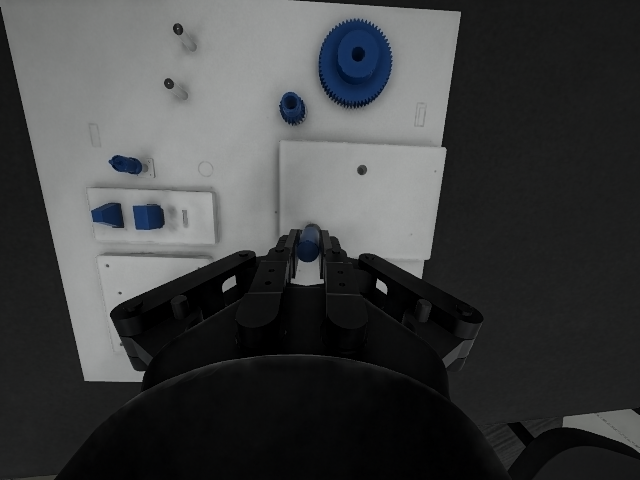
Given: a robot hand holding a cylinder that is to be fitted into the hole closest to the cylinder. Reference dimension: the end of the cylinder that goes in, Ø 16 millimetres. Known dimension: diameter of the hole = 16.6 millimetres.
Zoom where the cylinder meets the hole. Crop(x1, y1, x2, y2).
crop(260, 180, 360, 280)
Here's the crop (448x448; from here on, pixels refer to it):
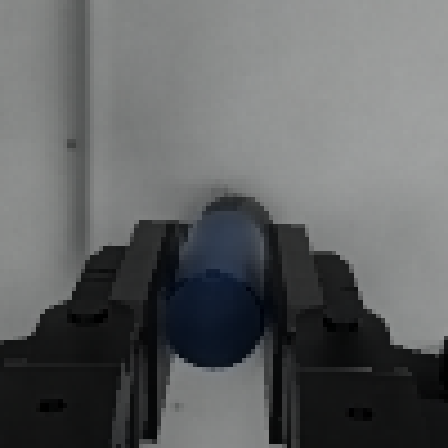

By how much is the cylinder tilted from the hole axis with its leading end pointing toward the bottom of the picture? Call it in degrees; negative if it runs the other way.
-3

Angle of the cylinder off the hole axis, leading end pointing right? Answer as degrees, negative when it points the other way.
0
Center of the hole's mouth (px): (234, 233)
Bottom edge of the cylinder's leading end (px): (225, 284)
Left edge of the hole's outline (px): (195, 233)
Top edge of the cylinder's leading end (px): (225, 208)
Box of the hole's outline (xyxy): [195, 195, 273, 272]
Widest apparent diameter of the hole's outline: 78 px
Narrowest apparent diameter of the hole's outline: 76 px
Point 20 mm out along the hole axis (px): (233, 250)
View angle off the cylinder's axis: 14 deg
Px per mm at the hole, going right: 4.7
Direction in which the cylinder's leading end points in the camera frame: [-0.01, -0.26, 0.97]

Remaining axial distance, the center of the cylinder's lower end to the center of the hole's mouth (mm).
Can't tell exactly when looking along the axis: about 0 to 12 mm. A side view would help.
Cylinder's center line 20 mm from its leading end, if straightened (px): (222, 265)
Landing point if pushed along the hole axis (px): (226, 240)
